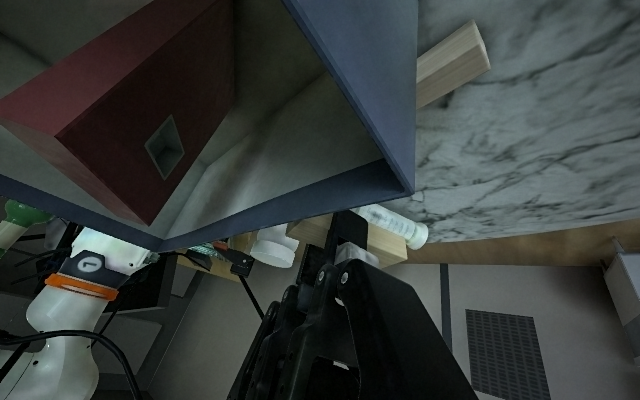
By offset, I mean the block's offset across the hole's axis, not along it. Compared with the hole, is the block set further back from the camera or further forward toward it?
Further forward
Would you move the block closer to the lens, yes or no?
No
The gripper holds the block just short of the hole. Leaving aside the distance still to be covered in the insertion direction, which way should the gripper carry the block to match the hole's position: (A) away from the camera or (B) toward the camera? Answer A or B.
A
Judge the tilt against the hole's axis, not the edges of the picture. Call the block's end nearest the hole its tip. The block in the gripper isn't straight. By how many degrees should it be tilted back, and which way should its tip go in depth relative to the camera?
12°, tip away from the camera
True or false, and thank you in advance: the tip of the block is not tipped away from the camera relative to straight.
True
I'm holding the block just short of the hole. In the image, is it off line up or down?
down
